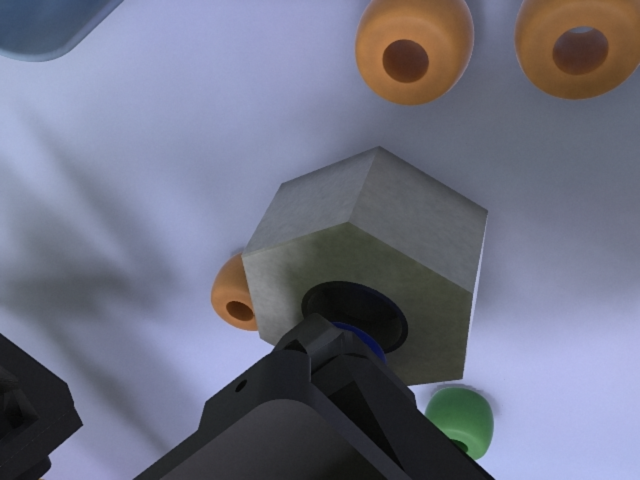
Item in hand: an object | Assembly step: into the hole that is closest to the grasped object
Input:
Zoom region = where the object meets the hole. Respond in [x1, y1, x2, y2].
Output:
[250, 250, 430, 430]
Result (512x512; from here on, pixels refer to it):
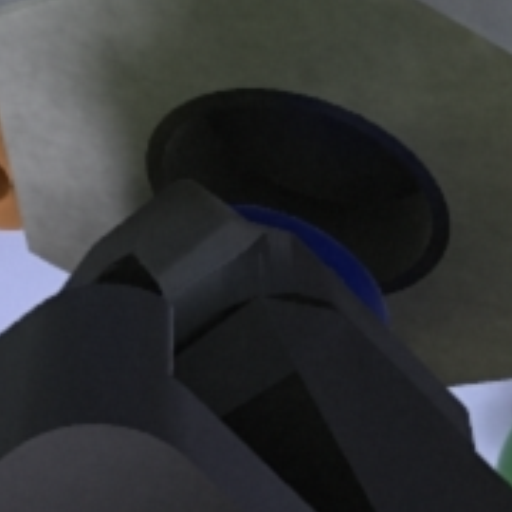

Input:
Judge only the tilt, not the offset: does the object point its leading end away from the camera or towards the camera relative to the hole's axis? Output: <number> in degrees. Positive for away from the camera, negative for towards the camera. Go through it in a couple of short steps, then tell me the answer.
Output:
Leading end at [289, 273]
10 mm back along its center line: [251, 343]
If it were straight, that would be at [265, 346]
The difference has a component of 3.6 px away from the camera
At about 5.17 px/mm, that's 3.6 / 5.17 = 0.7 mm
Its tail end leans asin(0.7 / 10) = 4° that way, so its leading end points towards the camera
Answer: -4

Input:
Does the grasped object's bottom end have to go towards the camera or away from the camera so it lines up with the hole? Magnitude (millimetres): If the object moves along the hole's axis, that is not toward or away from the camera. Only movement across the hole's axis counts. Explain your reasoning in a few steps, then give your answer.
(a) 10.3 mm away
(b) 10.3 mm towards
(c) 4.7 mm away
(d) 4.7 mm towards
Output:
Leading end at [289, 273], hole at [294, 199]
Gap along the axis ≈ 2.0 mm
Pushed straight in, it lands at [294, 259]
Its miss has a component of 57.0 px away from the camera
Scale that way ≈ 5.51 px/mm
Offset = 57.0 / 5.51 = 10.3 mm
Answer: b

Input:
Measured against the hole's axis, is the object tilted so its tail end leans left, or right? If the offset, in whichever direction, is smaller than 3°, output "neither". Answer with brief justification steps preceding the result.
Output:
Leading end at [289, 273]
10 mm back along its center line: [251, 343]
If it were straight, that would be at [265, 346]
The difference has a component of 14.2 px left
At about 9.37 px/mm, that's 14.2 / 9.37 = 1.5 mm
Its tail end leans asin(1.5 / 10) = 9° that way, so its leading end points right
Answer: left
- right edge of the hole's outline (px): [427, 246]
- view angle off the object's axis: 59°
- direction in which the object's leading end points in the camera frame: [0.45, -0.65, 0.61]
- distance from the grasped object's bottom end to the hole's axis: 10.6 mm
